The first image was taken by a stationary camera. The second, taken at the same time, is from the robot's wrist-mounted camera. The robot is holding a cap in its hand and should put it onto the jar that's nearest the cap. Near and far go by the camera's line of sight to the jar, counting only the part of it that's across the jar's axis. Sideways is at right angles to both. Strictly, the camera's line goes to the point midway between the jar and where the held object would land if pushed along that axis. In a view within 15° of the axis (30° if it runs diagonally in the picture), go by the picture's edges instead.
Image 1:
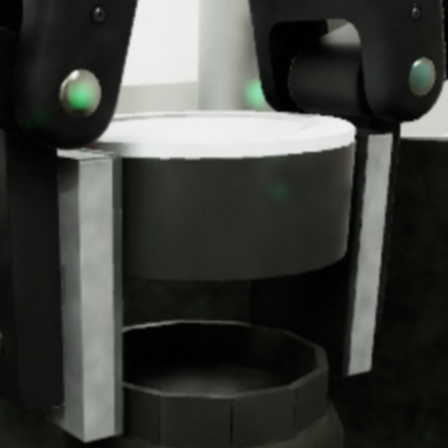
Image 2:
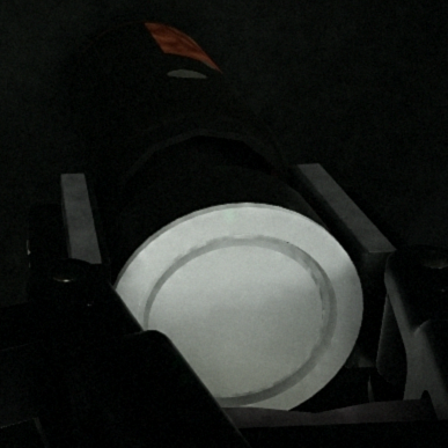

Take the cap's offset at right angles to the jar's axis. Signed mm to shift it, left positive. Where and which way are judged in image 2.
-3.0 mm

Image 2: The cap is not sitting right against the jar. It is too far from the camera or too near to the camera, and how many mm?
Too far from the camera, by 3.2 mm.

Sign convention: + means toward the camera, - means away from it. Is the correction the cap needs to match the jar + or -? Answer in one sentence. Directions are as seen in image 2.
The correction is +.

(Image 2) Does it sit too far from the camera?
Yes.
